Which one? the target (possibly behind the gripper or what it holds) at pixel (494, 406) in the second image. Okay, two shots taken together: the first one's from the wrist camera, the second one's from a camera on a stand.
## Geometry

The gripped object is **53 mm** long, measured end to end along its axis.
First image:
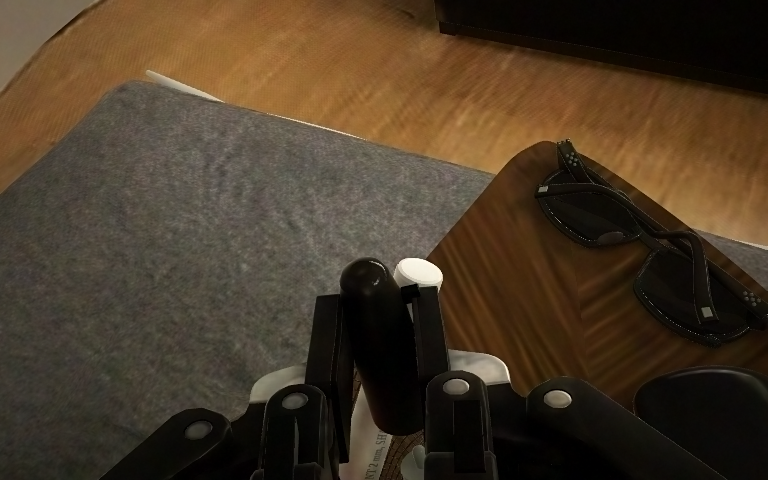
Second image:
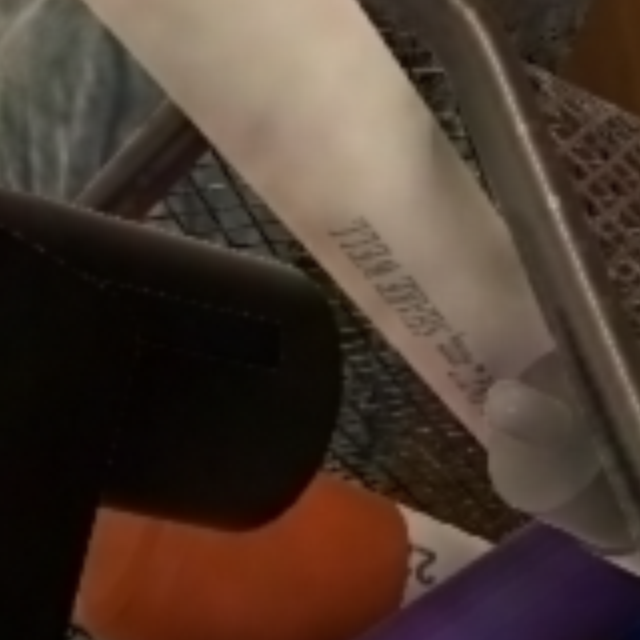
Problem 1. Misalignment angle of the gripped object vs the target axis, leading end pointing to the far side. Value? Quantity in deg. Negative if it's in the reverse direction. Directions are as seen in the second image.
-1
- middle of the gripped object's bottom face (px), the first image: (404, 408)
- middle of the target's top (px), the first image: (418, 449)
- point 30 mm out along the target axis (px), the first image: (400, 399)
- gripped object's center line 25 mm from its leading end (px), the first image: (386, 347)
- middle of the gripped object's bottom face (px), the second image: (252, 398)
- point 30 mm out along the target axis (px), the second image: (191, 399)
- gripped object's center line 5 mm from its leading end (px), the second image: (194, 384)
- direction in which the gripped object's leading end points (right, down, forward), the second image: [0.73, 0.10, 0.67]
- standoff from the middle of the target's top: 25 mm
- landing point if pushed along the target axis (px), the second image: (496, 404)
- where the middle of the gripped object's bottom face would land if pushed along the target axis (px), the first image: (418, 448)
